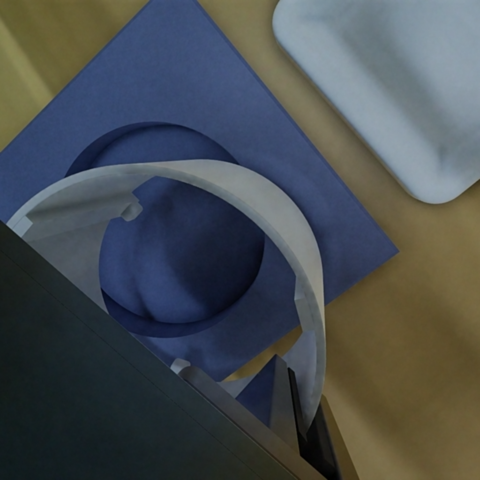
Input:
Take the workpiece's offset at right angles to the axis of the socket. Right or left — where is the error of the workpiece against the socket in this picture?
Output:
Right

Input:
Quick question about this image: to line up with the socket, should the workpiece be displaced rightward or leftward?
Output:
It should be displaced leftward.

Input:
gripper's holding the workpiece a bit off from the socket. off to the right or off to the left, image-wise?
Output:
to the right

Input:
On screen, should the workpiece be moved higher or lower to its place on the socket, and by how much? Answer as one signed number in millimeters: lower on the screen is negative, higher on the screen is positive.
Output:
+12.7 mm
